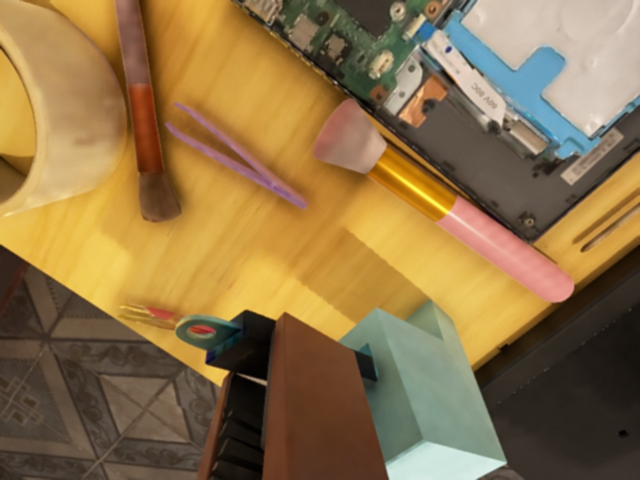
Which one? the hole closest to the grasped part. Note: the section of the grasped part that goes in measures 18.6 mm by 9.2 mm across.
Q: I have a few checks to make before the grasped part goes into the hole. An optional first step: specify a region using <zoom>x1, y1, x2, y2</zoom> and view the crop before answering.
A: <zoom>160, 190, 450, 480</zoom>
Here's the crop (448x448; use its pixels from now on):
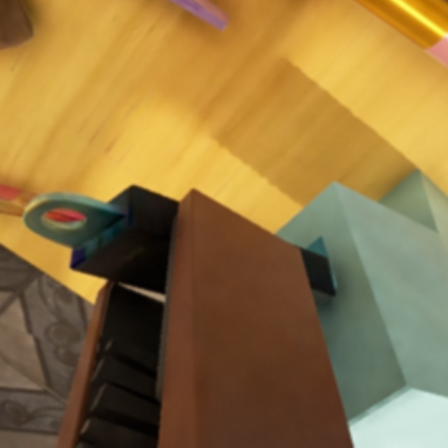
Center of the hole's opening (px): [295, 286]
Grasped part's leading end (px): [305, 293]
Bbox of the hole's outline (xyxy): [259, 235, 338, 339]
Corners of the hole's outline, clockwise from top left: [259, 286], [321, 235], [338, 287], [269, 339]
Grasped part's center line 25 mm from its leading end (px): [223, 265]
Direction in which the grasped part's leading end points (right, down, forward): [0.75, 0.43, 0.50]
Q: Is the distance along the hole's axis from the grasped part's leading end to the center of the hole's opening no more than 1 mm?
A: Yes
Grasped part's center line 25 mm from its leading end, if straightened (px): [221, 264]
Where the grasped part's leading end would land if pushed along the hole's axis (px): [307, 293]
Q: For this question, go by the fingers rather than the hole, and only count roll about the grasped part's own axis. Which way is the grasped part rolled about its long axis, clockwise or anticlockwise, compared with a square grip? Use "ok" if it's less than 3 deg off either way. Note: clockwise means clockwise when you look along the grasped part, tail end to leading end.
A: Clockwise
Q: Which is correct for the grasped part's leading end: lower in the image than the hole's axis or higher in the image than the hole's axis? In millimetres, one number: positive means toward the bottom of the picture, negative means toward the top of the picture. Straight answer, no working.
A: 0.7
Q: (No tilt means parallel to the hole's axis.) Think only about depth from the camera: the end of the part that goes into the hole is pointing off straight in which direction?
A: Away from the camera
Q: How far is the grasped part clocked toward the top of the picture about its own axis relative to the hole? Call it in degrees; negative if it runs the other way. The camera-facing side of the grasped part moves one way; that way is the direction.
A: -6.6
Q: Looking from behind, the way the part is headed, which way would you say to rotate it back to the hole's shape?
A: Counterclockwise.
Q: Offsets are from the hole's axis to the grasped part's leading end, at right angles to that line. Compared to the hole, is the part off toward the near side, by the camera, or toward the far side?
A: Toward the near side, 4.5 mm.
